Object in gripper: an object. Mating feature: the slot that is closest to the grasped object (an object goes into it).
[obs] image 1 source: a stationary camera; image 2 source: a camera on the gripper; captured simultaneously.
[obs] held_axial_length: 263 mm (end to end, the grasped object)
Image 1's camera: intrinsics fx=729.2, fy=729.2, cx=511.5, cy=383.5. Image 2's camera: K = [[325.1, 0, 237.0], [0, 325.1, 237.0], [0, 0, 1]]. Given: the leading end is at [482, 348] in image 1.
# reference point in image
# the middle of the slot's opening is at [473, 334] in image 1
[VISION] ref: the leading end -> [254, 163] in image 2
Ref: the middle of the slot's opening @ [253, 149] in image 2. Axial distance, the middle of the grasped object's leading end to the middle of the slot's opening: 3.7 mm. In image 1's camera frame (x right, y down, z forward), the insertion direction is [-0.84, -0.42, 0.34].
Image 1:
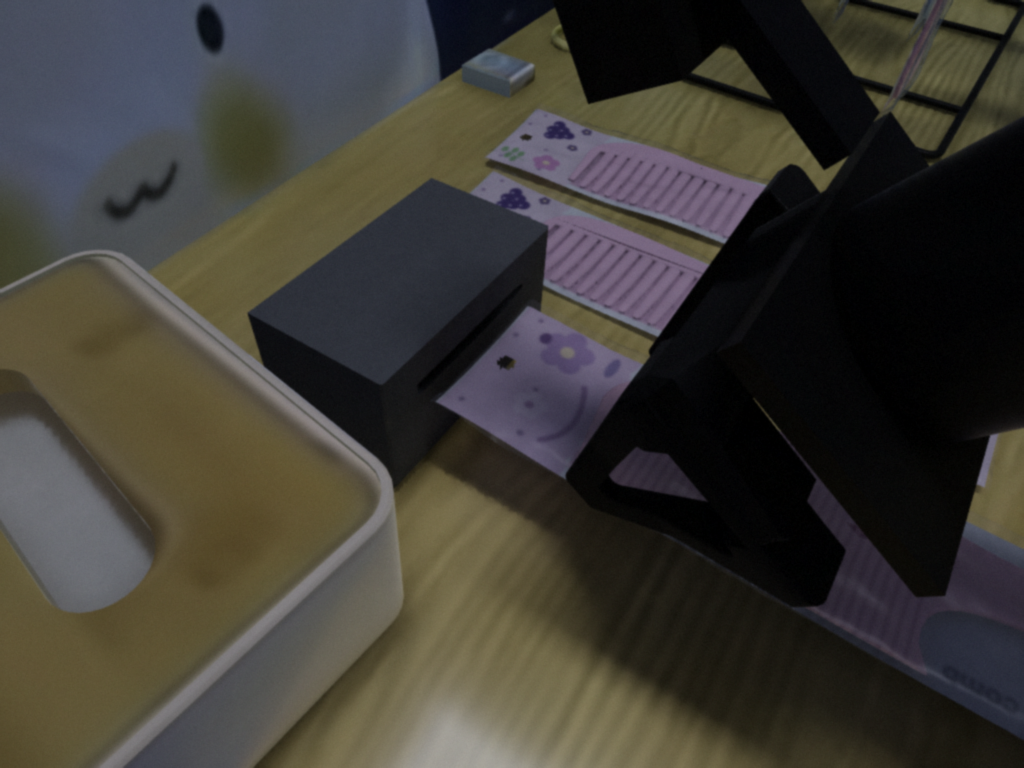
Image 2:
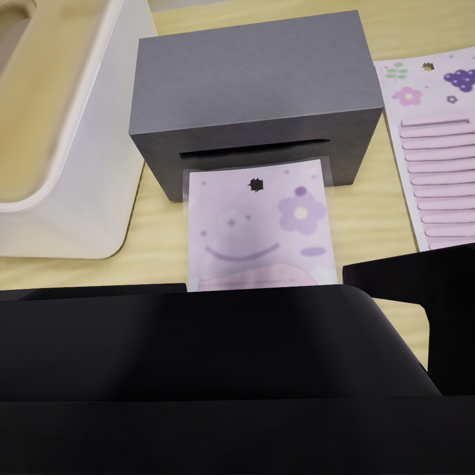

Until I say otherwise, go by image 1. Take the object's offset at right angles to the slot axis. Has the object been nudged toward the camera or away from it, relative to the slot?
Away from it

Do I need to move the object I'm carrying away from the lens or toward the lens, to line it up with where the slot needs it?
I need to move it toward the lens.

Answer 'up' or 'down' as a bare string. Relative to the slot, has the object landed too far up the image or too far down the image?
down

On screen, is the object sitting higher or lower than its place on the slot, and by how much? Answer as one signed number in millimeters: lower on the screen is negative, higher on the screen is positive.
-3 mm

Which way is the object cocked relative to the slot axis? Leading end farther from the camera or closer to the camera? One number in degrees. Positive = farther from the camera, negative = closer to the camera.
-1.1

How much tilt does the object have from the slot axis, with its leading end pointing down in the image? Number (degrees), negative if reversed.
-0.5
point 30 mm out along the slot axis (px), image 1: [545, 369]
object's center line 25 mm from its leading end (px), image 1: [541, 378]
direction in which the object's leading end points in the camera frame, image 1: [-0.84, -0.43, 0.32]
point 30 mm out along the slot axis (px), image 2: [258, 210]
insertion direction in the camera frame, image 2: [-0.04, -0.92, 0.39]
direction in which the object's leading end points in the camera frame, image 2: [-0.05, -0.93, 0.37]
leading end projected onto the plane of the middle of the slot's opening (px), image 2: [254, 156]
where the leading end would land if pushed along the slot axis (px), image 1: [474, 344]
